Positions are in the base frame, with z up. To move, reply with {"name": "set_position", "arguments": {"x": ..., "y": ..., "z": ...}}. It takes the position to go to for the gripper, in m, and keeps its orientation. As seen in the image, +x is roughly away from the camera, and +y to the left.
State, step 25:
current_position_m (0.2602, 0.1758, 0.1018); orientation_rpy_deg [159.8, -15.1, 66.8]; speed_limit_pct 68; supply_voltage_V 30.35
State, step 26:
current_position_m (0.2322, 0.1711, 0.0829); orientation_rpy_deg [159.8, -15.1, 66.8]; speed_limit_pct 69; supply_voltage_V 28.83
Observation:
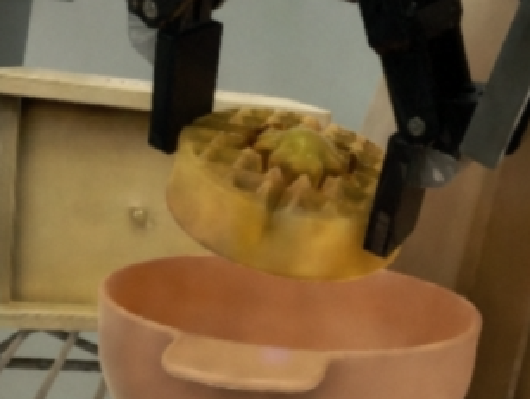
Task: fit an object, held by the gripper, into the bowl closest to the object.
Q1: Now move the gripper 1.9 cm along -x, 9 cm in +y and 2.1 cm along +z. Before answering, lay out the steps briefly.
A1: Now at (0.2322, 0.1711, 0.0829)
Move by (-0.0190, 0.0900, 0.0210)
x: 0.2322 - 0.0190 = 0.2132
y: 0.1711 + 0.0900 = 0.2611
z: 0.0829 + 0.0210 = 0.1039
=> {"name": "set_position", "arguments": {"x": 0.2132, "y": 0.2611, "z": 0.1039}}

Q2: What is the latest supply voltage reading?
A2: 28.83 V

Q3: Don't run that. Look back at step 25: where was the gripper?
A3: (0.2602, 0.1758, 0.1018)
